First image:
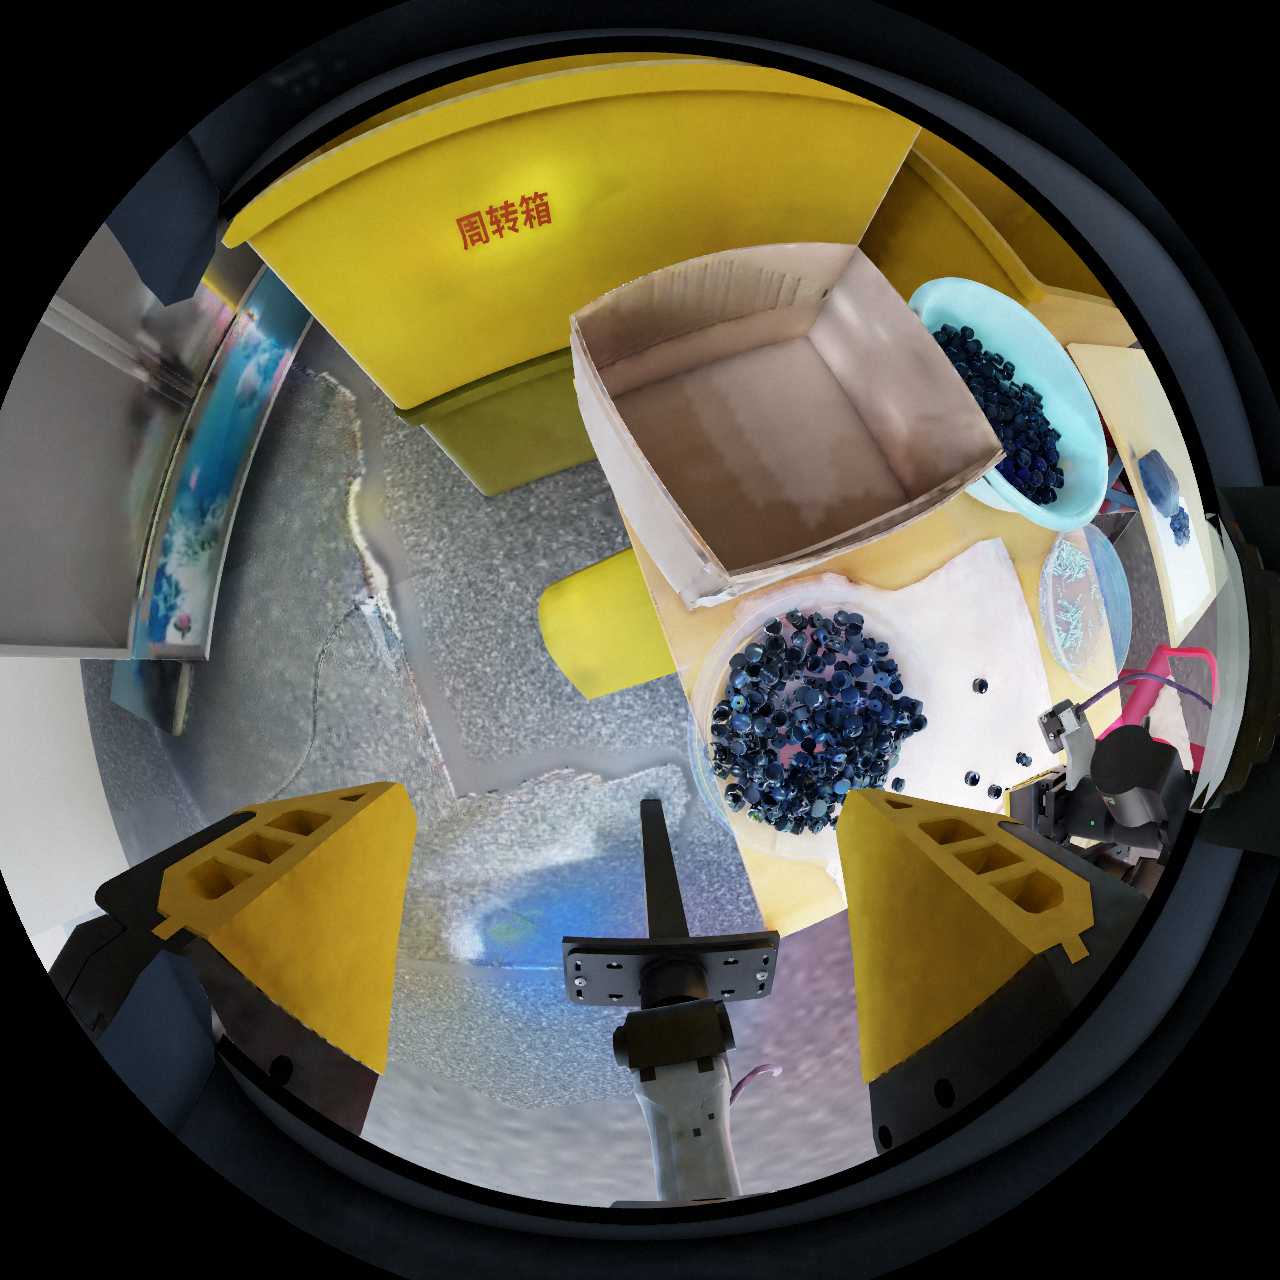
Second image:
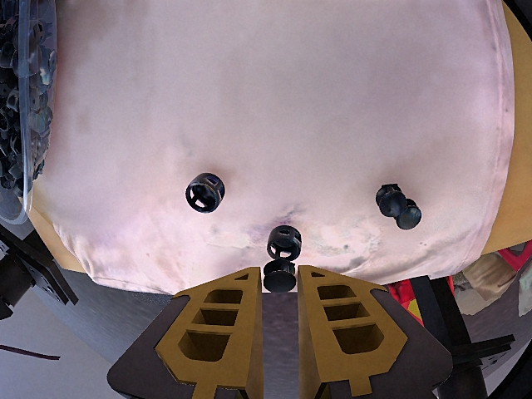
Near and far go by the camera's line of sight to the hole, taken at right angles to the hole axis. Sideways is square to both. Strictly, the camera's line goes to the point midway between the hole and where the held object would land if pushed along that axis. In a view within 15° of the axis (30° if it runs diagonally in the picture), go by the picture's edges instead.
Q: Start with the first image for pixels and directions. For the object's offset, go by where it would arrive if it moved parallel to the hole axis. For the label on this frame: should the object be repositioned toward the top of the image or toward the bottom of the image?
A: Bottom

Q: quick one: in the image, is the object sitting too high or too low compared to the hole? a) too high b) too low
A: a

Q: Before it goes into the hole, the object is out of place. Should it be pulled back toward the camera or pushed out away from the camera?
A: Pushed out

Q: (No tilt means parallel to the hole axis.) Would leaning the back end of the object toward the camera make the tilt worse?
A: No

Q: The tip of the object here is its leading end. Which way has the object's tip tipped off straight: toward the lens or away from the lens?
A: Toward the lens, by 6°.
